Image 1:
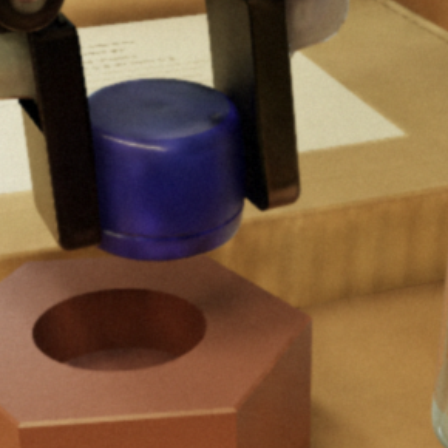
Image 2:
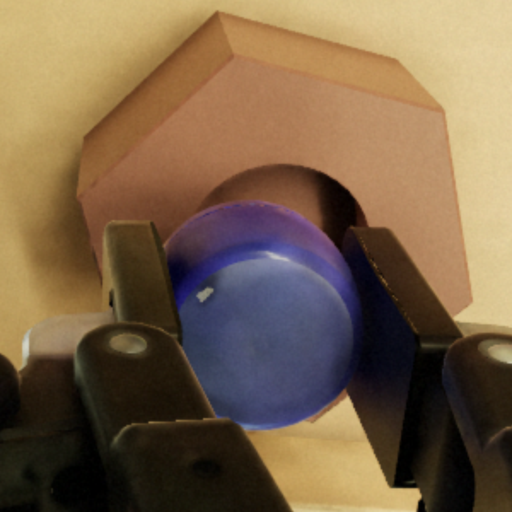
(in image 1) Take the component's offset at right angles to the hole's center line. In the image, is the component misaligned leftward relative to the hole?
No
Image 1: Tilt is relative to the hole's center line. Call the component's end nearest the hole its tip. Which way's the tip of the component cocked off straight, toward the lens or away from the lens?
Away
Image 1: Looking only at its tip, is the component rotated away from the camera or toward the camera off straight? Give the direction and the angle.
Away from the camera, 5.1°
